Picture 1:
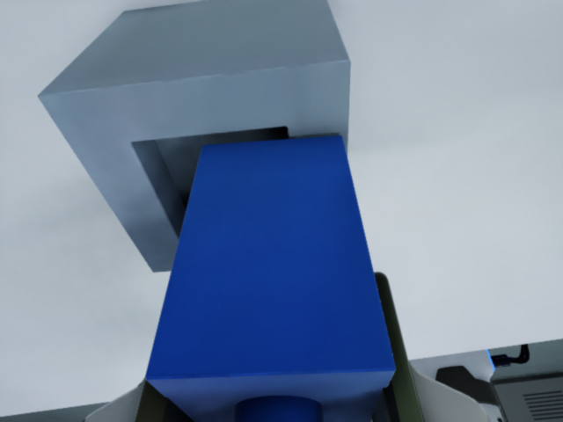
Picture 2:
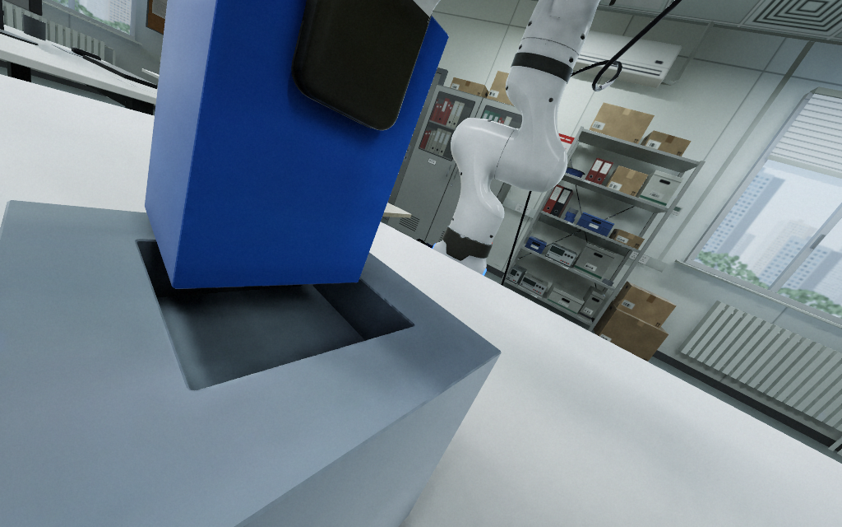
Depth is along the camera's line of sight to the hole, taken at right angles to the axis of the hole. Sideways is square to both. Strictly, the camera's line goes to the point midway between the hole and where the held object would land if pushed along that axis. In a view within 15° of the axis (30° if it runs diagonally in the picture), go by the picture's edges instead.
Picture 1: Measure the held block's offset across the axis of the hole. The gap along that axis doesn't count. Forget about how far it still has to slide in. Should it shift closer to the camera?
No
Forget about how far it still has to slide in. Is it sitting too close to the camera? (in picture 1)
Yes
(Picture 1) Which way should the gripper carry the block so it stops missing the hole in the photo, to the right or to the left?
It should carry it to the left.
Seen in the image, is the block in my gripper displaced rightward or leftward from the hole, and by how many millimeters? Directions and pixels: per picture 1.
Rightward, 18.8 mm
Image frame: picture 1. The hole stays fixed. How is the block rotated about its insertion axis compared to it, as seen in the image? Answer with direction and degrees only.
clockwise 2 degrees
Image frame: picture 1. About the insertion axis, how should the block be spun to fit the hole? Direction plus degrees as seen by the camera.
CCW 2°
